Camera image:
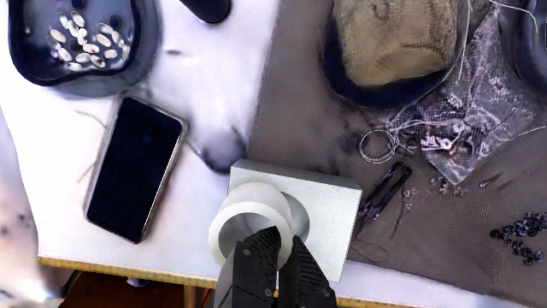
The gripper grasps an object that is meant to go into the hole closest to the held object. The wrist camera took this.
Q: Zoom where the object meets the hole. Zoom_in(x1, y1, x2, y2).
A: zoom_in(140, 90, 350, 300)
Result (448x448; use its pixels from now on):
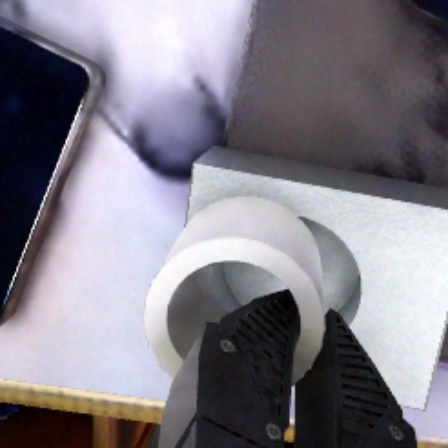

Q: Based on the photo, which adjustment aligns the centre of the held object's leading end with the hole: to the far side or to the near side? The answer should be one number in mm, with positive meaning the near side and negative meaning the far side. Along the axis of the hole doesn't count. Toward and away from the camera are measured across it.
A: -7.4

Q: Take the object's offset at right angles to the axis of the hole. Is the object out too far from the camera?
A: No

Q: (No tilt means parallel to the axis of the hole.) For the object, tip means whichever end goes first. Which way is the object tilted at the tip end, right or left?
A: Left

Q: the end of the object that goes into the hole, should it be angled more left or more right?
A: right

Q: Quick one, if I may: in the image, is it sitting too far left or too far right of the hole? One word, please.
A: left
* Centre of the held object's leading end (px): (247, 266)
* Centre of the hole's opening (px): (285, 286)
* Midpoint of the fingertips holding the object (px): (297, 328)
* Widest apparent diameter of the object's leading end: 148 px
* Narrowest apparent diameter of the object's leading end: 136 px
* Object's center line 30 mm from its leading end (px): (238, 301)
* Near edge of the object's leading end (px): (266, 198)
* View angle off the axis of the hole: 27°
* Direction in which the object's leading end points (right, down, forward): [0.04, -0.20, 0.98]
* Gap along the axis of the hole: 7.3 mm
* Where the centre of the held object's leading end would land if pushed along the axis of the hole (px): (249, 259)
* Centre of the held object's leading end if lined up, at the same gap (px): (283, 294)
